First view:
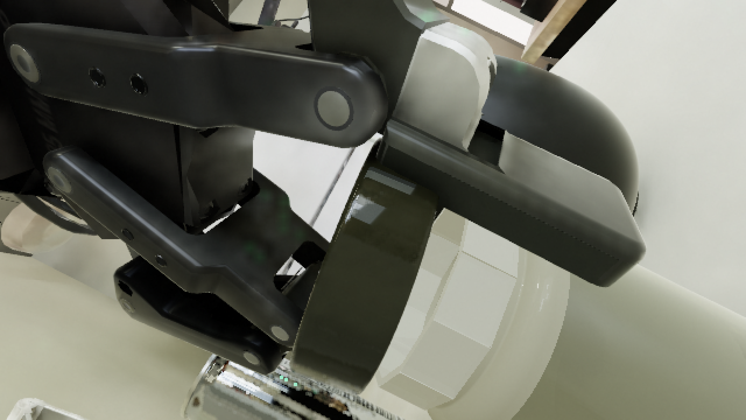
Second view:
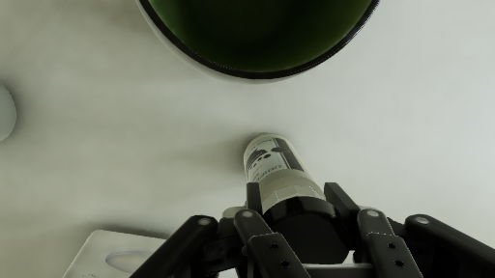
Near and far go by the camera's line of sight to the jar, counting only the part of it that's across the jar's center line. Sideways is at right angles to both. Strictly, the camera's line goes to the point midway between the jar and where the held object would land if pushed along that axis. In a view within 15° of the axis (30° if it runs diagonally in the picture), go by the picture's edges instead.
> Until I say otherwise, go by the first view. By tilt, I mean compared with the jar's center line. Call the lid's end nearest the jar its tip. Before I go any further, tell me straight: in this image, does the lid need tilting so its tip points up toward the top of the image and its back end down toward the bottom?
No
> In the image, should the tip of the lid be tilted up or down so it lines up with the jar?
down
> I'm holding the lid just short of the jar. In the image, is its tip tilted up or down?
Up
